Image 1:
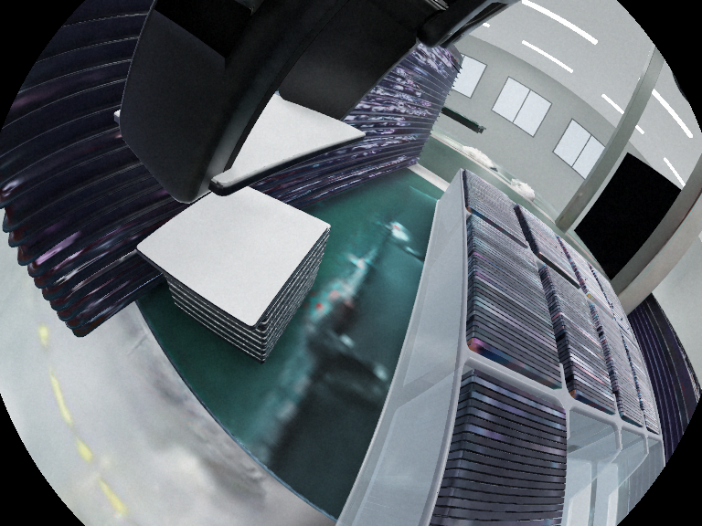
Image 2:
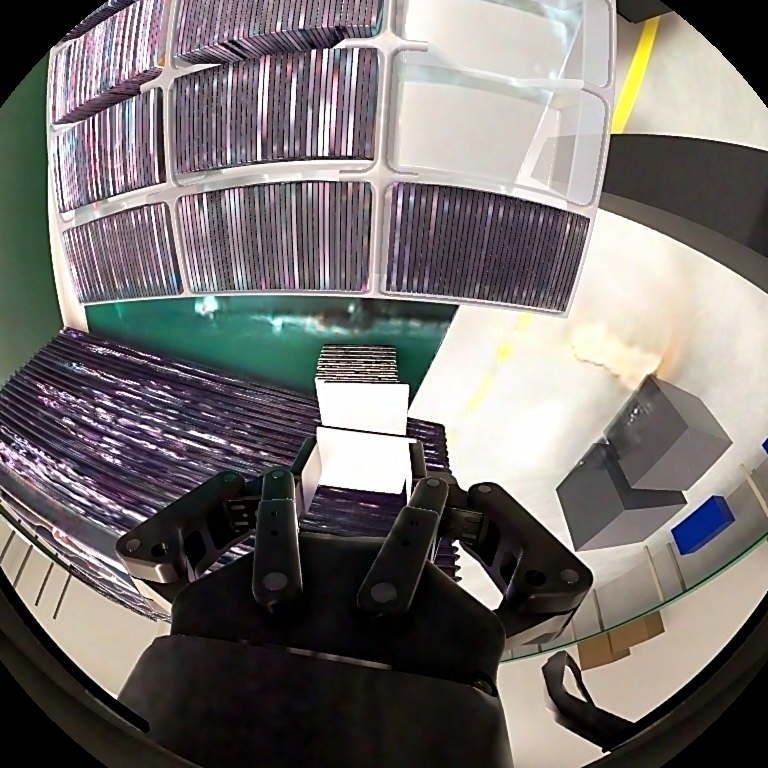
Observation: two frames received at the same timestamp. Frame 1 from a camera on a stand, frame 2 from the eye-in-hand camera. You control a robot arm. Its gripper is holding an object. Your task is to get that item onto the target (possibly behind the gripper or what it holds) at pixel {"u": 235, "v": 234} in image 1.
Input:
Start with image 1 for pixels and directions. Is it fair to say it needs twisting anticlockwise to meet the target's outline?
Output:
Yes

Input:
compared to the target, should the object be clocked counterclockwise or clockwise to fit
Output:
counterclockwise

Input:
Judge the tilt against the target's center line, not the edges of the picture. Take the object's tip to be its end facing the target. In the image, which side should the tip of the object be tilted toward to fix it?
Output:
Right

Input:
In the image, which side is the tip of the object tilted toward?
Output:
Left
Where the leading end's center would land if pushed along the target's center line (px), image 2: [367, 414]
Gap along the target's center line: 35 mm
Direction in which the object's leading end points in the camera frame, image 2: [0.03, -0.58, 0.81]

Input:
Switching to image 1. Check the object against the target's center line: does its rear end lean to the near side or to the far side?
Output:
Near side

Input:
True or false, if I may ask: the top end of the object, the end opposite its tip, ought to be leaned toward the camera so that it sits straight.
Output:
False
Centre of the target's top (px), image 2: [367, 413]
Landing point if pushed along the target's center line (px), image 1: [232, 233]
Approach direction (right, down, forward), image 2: [0.03, -0.61, 0.79]
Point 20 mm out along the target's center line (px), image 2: [364, 438]
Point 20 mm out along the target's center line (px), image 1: [238, 176]
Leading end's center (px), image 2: [363, 461]
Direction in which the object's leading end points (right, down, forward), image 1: [-0.35, 0.65, 0.67]
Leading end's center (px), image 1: [241, 120]

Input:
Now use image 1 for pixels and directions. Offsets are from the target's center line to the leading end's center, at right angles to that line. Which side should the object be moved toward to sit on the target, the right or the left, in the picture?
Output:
right

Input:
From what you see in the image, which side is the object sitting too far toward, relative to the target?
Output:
The left
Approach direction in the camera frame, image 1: [-0.31, 0.68, 0.67]
